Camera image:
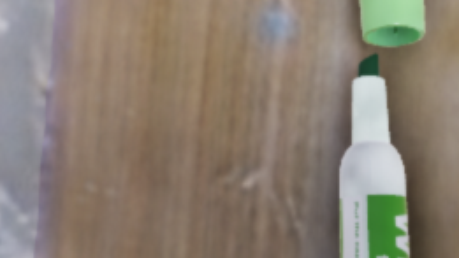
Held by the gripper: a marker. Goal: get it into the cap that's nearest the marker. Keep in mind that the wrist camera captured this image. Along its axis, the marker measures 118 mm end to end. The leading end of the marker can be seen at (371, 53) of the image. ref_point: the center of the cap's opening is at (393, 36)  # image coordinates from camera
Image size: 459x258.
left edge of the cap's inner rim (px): (366, 37)
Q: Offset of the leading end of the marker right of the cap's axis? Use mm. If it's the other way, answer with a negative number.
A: -6
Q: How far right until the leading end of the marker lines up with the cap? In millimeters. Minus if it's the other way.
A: +6
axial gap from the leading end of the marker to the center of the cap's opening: 4 mm
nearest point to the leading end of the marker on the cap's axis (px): (394, 53)
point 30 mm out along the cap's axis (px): (399, 154)
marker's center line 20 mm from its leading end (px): (374, 132)
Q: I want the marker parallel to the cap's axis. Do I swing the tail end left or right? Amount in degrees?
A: 0.8 deg right
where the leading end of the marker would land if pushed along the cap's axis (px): (370, 36)
